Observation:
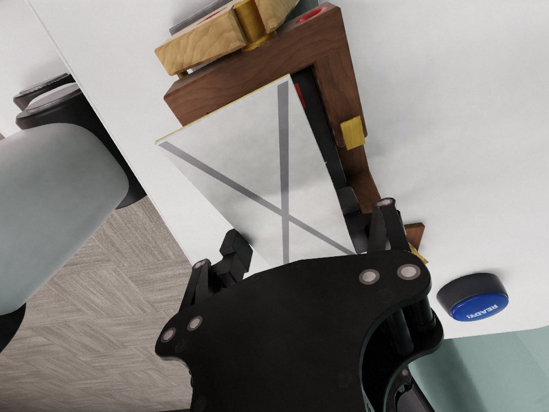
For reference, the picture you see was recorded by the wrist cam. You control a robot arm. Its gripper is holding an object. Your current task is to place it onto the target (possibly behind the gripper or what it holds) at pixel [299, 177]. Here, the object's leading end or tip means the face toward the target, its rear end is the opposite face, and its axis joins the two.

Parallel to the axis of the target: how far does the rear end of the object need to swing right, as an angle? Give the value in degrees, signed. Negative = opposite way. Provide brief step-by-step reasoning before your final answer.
Leading end at (284, 211)
10 mm back along its center line: (286, 226)
If it were straight, that would be at (286, 225)
The difference has a component of 0.4 px right
At about 2.02 px/mm, that's 0.4 / 2.02 = 0.2 mm
Its rear end leans asin(0.2 / 10) = 1° that way, so its leading end points left
Final answer: -1

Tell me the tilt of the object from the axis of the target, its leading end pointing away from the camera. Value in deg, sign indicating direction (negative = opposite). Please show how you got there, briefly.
If it were straight, the object would be seen about 42° from end-on
It's seen about 48° from end-on
Its rear end leans 48 - 42 = 6° away from the camera, so its leading end points toward the camera
Final answer: -6

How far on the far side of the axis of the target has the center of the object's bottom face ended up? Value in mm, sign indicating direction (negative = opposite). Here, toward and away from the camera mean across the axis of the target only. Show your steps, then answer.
Leading end at (284, 211), target at (299, 177)
Gap along the axis ≈ 43.4 mm
Pushed straight on, it lands at (279, 166)
Its miss has a component of 13.8 px toward the camera
Scale that way ≈ 1.29 px/mm
Offset = 13.8 / 1.29 = 10.7 mm
Final answer: -10.7

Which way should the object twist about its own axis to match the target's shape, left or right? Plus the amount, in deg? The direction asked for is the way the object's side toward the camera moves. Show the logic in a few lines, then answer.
Across its leading end, its midline runs from (237, 228) to (336, 192)
Matched to the target, that would run from (237, 228) to (337, 193)
So it's rolled about 1° left
Final answer: right, 1 degree

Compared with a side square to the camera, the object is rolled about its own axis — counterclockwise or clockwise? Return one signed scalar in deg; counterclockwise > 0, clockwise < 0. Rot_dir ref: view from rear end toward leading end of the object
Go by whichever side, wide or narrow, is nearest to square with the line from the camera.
17

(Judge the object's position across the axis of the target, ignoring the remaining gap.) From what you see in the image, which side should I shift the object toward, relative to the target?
The right

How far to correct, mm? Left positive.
-11.7 mm
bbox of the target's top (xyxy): [211, 60, 360, 246]
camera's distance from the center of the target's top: 18.2 cm
